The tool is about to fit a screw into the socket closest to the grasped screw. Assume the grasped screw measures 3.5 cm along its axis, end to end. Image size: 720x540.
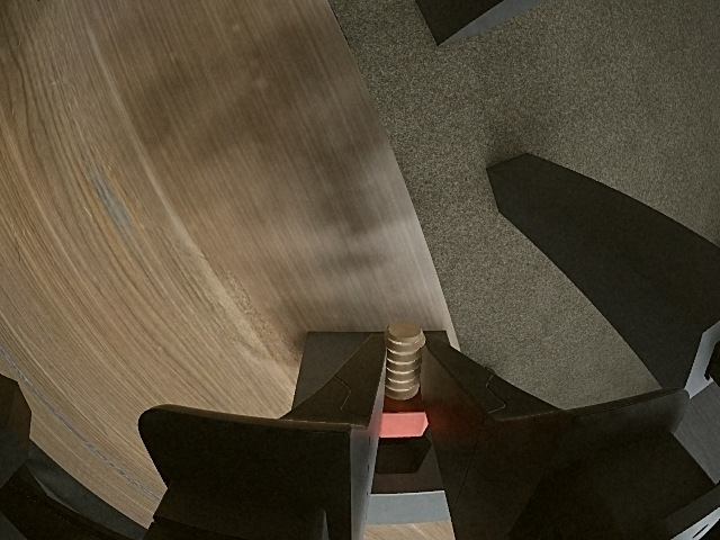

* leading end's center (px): [397, 412]
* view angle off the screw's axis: 44°
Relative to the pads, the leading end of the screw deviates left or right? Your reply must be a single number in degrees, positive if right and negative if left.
0
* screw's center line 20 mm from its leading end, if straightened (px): [401, 373]
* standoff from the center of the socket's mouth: 26 mm
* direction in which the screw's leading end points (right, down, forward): [-0.01, 0.93, 0.37]
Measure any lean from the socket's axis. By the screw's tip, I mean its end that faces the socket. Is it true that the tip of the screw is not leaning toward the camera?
No
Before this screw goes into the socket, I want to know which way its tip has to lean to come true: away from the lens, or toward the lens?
Away from the lens
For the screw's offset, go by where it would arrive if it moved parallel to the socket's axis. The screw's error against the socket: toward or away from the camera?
Toward
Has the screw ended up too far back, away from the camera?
No
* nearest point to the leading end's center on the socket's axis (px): [399, 407]
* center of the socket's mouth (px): [394, 445]
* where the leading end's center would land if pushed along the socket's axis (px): [393, 449]
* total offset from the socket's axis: 2 mm
